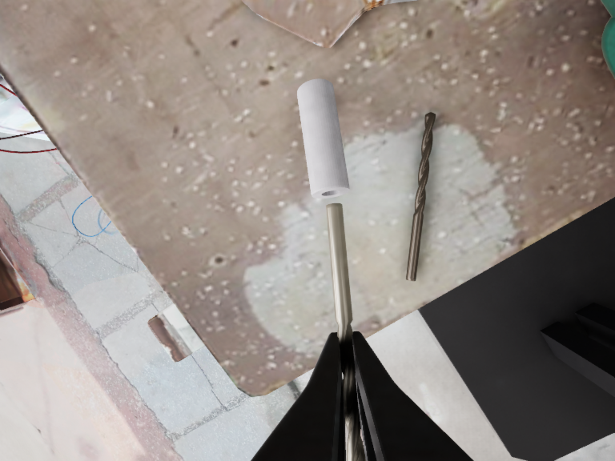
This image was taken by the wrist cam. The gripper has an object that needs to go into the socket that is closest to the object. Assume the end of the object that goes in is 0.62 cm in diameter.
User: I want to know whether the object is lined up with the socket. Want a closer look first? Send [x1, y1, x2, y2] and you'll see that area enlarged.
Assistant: [260, 180, 380, 300]
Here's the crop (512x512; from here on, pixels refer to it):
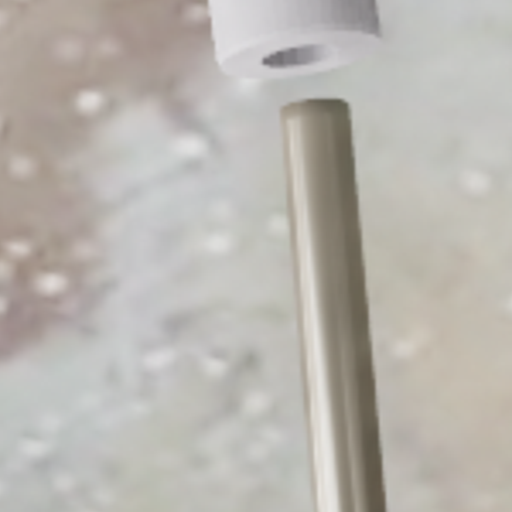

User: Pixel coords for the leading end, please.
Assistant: x=314, y=107

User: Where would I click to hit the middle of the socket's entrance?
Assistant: x=300, y=56

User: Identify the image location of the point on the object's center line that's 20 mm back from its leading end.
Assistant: x=334, y=335

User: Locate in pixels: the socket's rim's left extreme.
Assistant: x=260, y=62

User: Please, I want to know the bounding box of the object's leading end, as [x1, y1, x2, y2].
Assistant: [279, 97, 349, 116]

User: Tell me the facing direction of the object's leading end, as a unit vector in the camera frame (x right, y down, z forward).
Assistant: [-0.07, -0.98, 0.17]

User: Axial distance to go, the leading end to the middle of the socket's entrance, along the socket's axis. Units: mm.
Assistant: 5.8 mm

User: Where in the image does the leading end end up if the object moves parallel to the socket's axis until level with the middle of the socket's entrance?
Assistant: x=304, y=43

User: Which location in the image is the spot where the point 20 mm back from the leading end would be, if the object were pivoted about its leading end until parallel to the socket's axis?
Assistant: x=348, y=333

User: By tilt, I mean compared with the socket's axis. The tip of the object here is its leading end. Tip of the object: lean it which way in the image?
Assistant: Left

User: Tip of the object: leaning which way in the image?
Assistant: Right

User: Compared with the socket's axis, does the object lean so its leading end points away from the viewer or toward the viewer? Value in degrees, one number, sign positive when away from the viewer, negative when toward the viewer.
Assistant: 2

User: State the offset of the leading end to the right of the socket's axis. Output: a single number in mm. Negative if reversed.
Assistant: 0.6

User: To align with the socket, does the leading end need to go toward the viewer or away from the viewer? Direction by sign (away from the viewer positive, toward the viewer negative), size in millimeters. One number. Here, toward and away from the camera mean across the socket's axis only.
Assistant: 4.2

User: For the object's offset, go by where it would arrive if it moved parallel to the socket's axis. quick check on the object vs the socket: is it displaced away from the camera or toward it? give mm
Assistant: toward the camera, 4.2 mm
